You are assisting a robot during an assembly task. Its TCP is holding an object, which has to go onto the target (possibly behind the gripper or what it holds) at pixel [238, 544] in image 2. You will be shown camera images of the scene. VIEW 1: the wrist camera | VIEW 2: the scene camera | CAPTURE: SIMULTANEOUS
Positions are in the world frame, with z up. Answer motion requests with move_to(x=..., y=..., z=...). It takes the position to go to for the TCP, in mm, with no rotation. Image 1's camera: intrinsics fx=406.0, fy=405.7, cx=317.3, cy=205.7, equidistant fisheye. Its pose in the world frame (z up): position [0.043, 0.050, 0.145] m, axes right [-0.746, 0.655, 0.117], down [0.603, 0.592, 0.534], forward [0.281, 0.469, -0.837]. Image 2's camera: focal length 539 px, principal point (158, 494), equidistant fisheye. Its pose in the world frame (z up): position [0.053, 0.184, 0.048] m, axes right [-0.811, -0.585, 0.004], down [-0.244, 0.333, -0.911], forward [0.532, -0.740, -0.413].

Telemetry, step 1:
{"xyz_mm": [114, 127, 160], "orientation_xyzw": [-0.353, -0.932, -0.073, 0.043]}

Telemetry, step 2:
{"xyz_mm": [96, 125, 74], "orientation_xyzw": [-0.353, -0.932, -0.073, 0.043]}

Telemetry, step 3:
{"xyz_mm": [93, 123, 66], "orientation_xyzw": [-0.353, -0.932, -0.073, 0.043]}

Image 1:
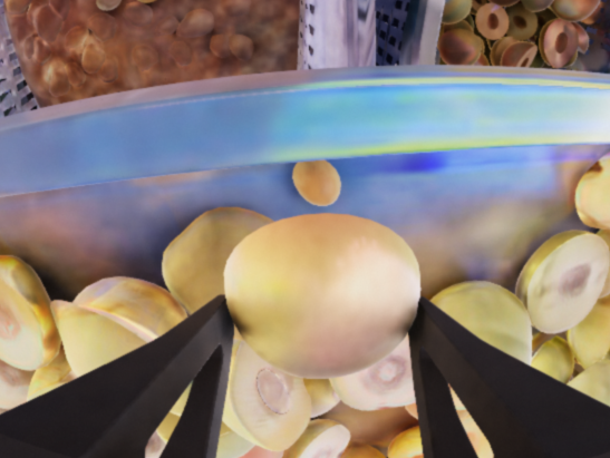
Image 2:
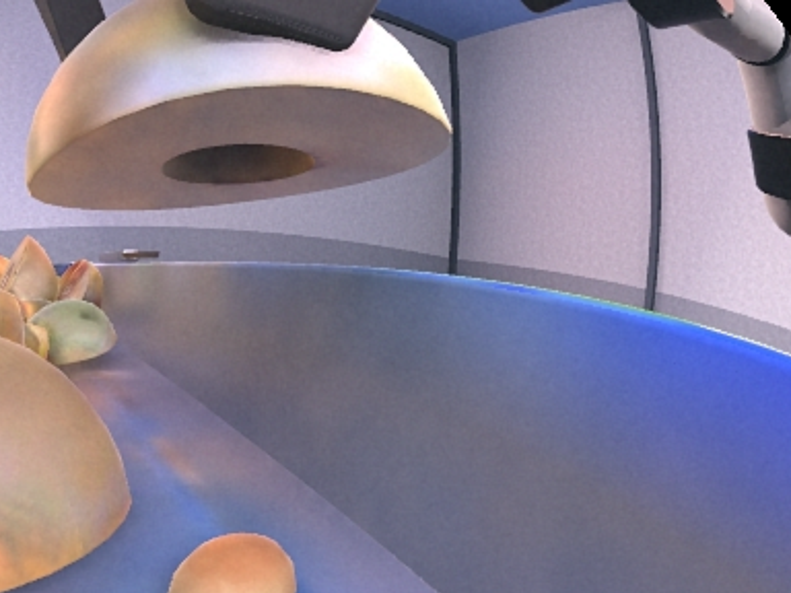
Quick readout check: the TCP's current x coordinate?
93 mm
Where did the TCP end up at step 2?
[96, 125, 74]
